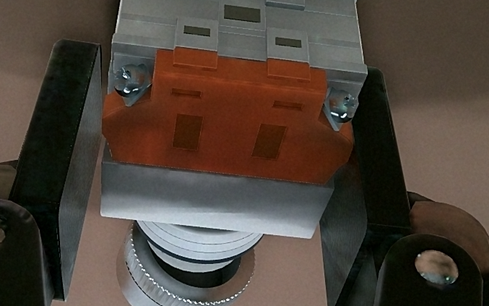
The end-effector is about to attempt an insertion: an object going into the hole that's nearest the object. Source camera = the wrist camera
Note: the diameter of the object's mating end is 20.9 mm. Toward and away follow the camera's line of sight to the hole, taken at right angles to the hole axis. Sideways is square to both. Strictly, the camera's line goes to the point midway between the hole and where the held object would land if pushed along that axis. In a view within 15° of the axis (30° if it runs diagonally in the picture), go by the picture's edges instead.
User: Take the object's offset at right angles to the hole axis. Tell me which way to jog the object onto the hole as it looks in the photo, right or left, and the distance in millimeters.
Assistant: Right, 1.7 millimeters
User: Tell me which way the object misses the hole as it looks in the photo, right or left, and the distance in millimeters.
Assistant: Left, 1.7 millimeters
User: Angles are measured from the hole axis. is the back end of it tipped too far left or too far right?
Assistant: left
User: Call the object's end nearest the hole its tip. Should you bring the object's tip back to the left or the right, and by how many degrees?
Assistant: The left, 12°
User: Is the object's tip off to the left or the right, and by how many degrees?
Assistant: The right, 12°
